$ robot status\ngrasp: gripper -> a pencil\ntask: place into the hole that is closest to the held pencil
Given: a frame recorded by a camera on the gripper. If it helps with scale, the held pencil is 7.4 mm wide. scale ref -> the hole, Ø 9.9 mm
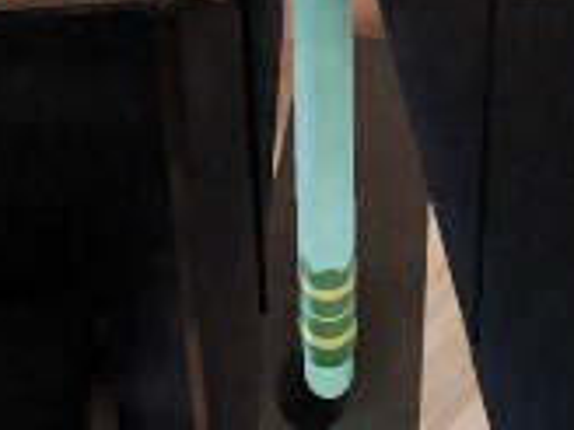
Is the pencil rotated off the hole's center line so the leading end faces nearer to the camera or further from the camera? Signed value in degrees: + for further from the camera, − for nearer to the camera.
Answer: -11
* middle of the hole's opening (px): (311, 388)
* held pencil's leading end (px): (328, 378)
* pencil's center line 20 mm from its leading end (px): (326, 242)
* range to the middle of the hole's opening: 15.9 cm
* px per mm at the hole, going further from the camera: 8.7
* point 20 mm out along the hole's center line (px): (312, 282)
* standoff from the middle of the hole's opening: 2.8 mm
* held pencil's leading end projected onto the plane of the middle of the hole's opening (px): (328, 392)
